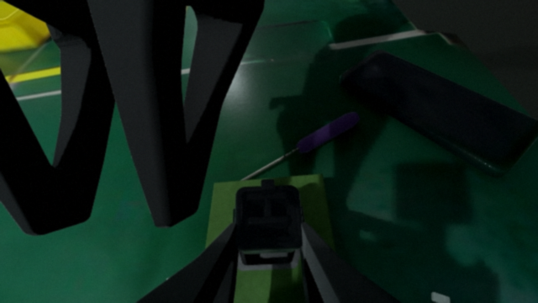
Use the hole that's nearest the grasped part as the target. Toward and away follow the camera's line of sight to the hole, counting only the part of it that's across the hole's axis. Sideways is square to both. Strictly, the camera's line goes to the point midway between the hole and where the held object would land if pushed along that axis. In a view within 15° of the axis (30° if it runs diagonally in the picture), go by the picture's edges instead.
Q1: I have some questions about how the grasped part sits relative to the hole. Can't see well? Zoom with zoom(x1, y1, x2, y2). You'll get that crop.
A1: zoom(200, 193, 310, 303)
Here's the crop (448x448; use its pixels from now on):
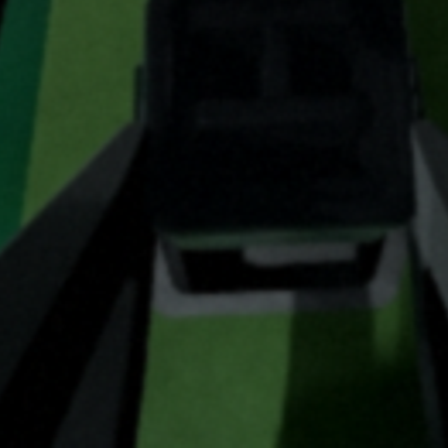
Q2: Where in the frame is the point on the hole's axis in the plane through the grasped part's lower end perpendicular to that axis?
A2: (247, 138)
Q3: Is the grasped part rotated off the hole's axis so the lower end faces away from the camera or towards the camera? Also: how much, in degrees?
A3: Away, 9.5°
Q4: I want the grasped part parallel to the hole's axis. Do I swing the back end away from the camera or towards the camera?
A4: Away
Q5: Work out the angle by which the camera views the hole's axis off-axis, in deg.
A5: 18.3°
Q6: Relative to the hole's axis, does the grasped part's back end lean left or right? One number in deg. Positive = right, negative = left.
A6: +6.1
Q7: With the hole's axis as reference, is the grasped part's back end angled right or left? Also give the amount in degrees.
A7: Right, 6.1°
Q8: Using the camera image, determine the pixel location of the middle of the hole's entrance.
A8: (271, 187)
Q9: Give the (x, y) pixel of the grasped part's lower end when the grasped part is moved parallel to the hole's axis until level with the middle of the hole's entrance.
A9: (296, 189)
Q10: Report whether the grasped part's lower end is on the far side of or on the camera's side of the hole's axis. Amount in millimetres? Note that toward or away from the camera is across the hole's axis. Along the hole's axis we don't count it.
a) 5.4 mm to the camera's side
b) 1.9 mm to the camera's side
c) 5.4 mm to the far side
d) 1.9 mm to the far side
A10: b
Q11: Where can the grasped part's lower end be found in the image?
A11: (274, 139)
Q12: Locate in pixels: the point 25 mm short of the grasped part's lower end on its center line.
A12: (279, 86)
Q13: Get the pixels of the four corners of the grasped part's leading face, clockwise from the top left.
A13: (170, 46), (370, 39), (389, 241), (168, 252)
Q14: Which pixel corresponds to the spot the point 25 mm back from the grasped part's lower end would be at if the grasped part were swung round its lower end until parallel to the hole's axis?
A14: (242, 64)
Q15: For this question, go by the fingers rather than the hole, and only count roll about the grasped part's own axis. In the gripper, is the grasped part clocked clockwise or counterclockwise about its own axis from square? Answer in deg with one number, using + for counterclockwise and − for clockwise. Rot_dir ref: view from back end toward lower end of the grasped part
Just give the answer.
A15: +2.4
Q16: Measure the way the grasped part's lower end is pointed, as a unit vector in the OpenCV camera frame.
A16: [-0.03, 0.50, 0.86]
